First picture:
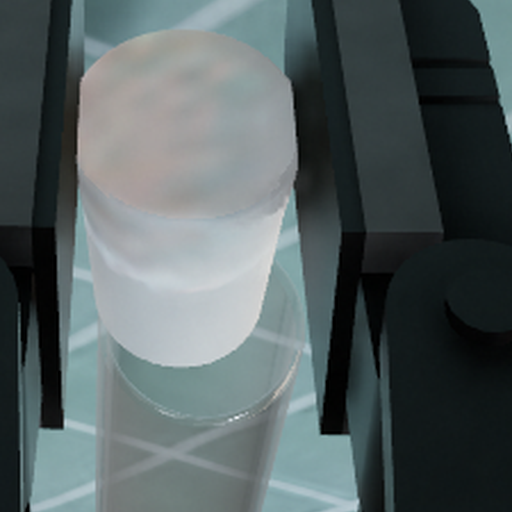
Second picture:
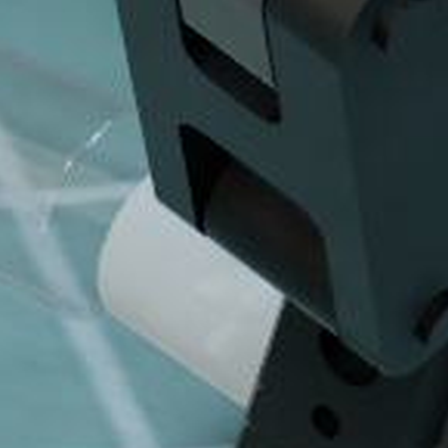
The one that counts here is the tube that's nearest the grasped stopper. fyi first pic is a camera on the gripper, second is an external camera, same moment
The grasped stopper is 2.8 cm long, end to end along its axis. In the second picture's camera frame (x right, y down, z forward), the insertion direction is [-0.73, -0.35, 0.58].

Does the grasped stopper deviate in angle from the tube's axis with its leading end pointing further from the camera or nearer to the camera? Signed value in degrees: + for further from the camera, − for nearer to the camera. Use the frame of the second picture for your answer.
-5
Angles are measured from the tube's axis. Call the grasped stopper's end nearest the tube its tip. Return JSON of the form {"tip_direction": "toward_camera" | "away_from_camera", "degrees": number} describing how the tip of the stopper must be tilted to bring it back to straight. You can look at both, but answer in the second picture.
{"tip_direction": "away_from_camera", "degrees": 5}
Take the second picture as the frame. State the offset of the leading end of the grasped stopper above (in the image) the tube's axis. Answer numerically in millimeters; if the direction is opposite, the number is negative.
-0.1
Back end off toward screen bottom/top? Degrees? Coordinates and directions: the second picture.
Toward screen bottom, 6°
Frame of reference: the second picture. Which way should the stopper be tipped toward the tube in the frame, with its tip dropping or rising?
dropping
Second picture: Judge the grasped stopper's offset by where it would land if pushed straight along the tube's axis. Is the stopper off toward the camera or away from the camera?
away from the camera
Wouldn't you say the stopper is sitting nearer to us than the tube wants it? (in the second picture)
No
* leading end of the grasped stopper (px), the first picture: [177, 294]
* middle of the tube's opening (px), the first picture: [201, 321]
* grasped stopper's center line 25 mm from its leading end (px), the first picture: [185, 138]
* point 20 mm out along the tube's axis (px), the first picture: [213, 231]
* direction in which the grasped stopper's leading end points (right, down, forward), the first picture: [0.02, 0.70, 0.71]
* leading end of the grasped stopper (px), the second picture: [152, 232]
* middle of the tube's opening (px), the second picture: [117, 215]
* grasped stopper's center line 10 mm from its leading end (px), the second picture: [240, 284]
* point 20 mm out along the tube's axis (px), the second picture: [295, 295]
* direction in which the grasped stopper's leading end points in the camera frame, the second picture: [-0.73, -0.46, 0.50]
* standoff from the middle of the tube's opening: 2.2 mm
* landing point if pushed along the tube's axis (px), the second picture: [133, 223]
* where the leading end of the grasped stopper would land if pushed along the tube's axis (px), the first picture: [177, 303]
